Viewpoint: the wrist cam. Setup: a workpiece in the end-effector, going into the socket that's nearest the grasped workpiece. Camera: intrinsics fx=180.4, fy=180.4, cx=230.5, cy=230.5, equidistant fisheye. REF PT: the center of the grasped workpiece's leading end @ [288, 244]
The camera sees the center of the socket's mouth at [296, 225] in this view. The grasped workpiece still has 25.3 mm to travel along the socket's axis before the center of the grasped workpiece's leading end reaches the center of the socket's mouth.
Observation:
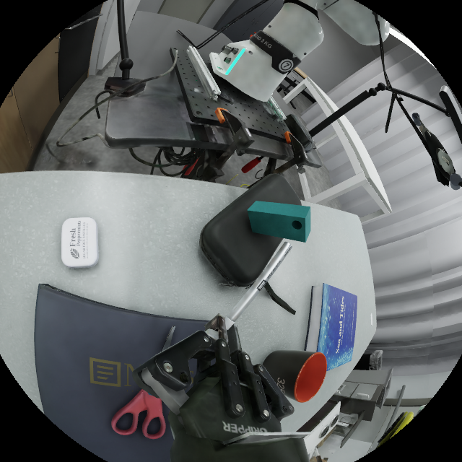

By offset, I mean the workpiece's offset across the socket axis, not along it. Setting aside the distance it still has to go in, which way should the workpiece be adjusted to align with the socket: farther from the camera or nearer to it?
Nearer
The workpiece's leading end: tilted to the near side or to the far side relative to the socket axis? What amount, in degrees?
23 degrees to the near side
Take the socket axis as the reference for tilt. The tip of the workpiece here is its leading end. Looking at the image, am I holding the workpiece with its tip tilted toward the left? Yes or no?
No
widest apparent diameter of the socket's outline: 11 px
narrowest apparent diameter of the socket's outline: 8 px
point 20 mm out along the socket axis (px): [291, 235]
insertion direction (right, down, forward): [0.56, -0.59, 0.58]
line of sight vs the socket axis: 40 degrees
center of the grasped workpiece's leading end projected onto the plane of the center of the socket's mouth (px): [296, 230]
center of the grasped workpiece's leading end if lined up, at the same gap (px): [289, 238]
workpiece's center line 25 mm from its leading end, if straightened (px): [279, 260]
